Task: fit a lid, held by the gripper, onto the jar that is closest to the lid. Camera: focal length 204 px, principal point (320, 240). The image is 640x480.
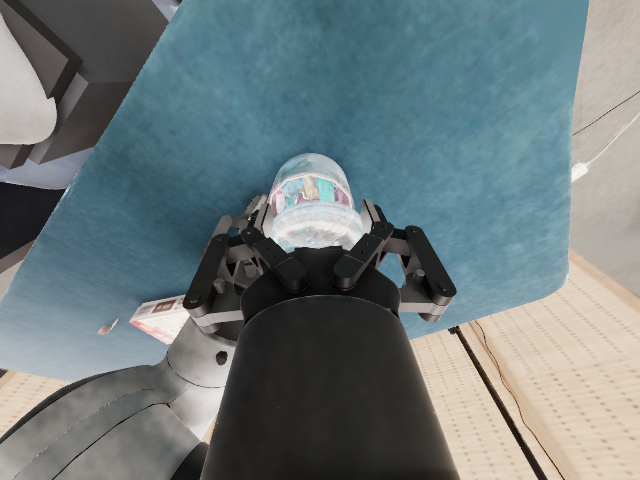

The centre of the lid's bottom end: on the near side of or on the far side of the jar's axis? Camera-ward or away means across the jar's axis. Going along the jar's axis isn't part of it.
Far side
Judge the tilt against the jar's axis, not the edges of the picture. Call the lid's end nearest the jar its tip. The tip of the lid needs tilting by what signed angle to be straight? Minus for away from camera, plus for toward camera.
-11.7°
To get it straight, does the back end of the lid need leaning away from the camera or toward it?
Toward the camera
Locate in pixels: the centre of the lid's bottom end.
(317, 237)
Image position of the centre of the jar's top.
(310, 215)
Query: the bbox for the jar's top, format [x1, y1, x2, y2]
[268, 174, 352, 247]
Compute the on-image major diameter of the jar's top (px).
85 px
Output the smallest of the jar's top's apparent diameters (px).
72 px
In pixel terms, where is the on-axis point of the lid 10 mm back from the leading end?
(318, 245)
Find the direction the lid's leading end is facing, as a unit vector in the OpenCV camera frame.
[-0.05, -0.77, 0.63]
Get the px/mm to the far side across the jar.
0.8
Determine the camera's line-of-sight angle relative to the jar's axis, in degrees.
32.3°
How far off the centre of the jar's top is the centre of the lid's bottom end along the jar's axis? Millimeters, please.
23.9 mm
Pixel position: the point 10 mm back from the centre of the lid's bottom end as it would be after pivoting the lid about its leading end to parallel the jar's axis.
(317, 244)
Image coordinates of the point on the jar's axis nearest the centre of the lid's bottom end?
(310, 228)
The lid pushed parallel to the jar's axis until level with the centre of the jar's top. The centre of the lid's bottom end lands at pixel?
(317, 224)
